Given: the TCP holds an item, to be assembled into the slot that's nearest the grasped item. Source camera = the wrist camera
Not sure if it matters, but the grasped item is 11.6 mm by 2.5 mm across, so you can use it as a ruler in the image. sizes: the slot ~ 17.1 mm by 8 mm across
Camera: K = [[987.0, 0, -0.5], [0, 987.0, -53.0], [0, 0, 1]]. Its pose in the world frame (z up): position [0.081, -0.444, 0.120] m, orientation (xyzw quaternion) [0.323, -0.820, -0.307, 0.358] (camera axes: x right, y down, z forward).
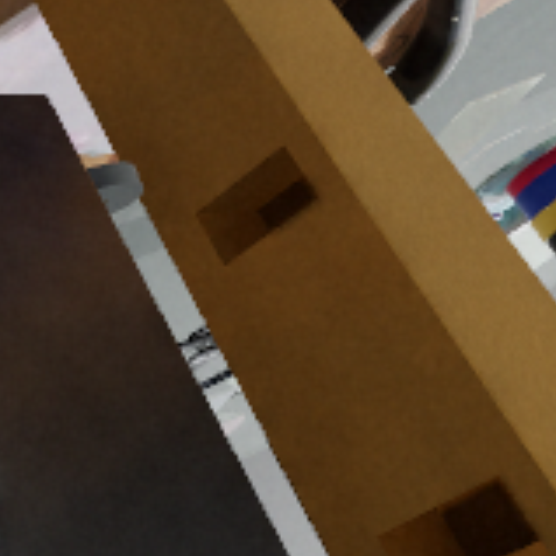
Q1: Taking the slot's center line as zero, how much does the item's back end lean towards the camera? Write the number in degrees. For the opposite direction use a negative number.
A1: -8

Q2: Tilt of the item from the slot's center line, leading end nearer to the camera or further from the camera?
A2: Nearer

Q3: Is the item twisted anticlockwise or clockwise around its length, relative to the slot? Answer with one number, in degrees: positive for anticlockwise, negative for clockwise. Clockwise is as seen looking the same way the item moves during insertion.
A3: -6

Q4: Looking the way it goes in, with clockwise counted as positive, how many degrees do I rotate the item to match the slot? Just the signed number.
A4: -6

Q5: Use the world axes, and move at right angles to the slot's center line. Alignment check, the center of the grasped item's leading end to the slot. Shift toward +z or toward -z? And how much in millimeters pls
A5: 2 mm +z

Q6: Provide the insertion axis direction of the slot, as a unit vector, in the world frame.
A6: [-0.97, -0.24, 0.00]

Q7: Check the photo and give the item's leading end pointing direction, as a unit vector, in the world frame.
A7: [-0.93, -0.37, 0.05]

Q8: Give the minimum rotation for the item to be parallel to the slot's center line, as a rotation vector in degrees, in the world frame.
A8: [1, -3, -8]

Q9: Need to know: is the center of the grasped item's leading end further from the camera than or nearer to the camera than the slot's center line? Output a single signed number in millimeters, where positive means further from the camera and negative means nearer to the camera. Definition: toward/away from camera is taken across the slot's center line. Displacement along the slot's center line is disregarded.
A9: 1

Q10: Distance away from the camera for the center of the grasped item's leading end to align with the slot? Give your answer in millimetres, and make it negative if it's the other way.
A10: -1

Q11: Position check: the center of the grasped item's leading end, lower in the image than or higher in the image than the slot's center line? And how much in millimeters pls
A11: 2 mm higher

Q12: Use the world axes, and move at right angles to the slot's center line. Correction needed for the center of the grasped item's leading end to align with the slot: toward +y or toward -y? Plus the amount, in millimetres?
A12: 1 mm +y

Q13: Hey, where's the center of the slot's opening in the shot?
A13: x=254, y=206

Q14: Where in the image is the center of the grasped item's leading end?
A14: x=128, y=193

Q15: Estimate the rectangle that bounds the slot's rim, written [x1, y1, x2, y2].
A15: [195, 144, 318, 266]

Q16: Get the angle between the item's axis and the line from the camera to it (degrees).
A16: 45

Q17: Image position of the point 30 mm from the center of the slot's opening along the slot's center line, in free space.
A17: x=114, y=213

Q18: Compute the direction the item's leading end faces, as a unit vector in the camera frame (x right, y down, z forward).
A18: [0.79, 0.10, 0.60]

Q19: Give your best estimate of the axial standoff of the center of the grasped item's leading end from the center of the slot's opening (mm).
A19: 26

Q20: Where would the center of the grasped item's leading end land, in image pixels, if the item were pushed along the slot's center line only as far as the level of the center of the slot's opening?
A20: x=248, y=189
